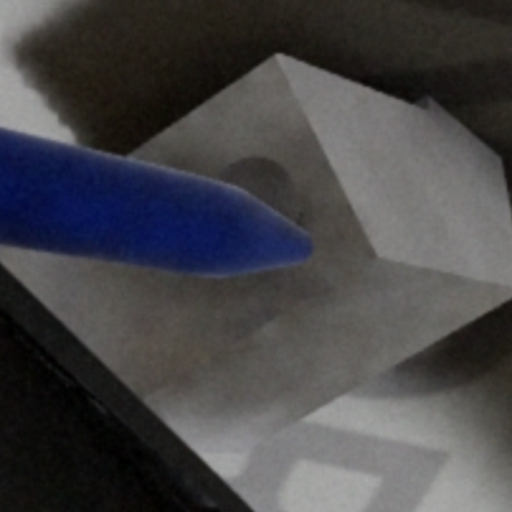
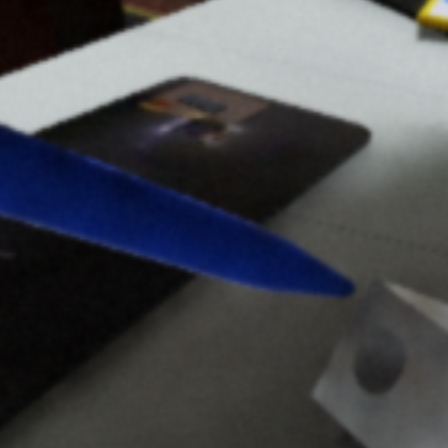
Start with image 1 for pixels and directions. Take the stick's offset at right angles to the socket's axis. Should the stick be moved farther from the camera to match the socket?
Yes

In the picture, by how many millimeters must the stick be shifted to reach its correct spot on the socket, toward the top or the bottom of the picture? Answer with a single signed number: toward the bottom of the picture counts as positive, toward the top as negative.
-2 mm

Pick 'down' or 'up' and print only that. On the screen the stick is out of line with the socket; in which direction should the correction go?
up
